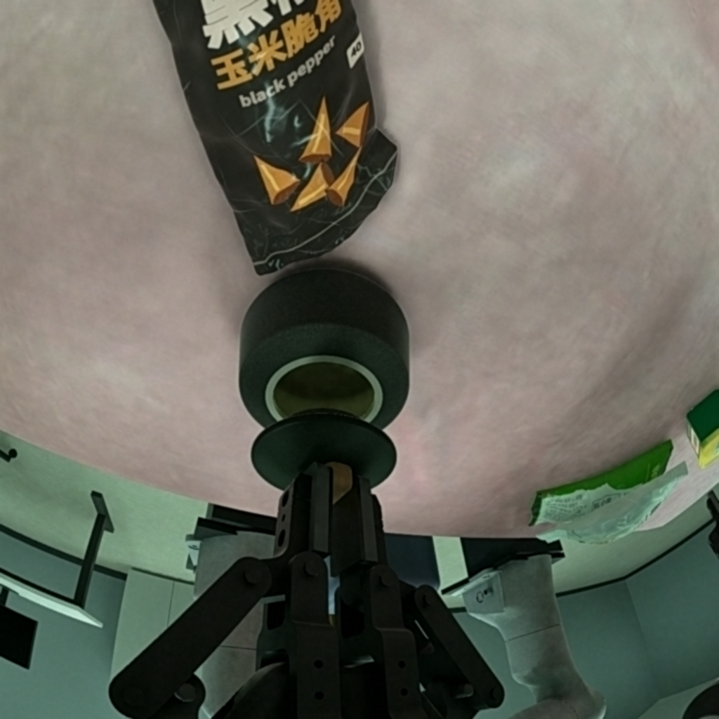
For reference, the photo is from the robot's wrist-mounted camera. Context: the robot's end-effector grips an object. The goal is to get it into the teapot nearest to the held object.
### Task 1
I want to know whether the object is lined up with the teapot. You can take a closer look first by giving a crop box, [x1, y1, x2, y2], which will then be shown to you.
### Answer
[210, 290, 420, 500]
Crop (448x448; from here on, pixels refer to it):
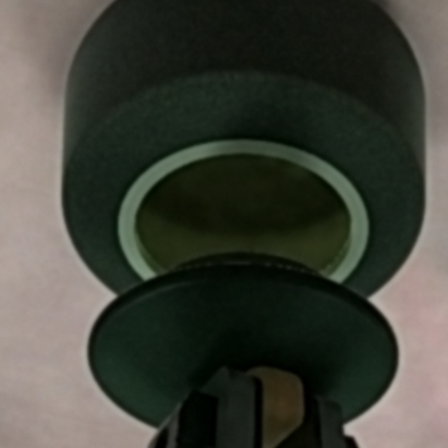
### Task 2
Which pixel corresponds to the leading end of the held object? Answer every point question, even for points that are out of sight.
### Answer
[243, 319]
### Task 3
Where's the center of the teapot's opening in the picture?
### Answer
[243, 237]
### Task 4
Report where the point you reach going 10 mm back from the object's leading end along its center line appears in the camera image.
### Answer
[243, 360]
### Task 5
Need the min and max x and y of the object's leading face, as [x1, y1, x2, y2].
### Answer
[140, 250, 347, 375]
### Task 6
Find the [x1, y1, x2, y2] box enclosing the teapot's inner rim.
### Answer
[133, 153, 351, 306]
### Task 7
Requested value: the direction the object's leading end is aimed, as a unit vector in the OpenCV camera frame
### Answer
[-0.05, -0.65, 0.76]
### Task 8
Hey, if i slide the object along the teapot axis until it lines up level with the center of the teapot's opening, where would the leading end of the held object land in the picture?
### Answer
[244, 222]
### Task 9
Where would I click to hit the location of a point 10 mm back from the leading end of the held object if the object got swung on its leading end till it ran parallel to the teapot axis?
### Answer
[243, 359]
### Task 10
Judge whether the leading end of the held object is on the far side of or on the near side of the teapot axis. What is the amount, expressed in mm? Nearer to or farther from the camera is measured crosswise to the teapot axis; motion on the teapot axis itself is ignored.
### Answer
5.1 mm to the near side
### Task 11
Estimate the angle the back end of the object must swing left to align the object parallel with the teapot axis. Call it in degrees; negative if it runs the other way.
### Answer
-1
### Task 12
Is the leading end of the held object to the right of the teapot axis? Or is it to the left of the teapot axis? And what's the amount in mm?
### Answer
0.1 mm right
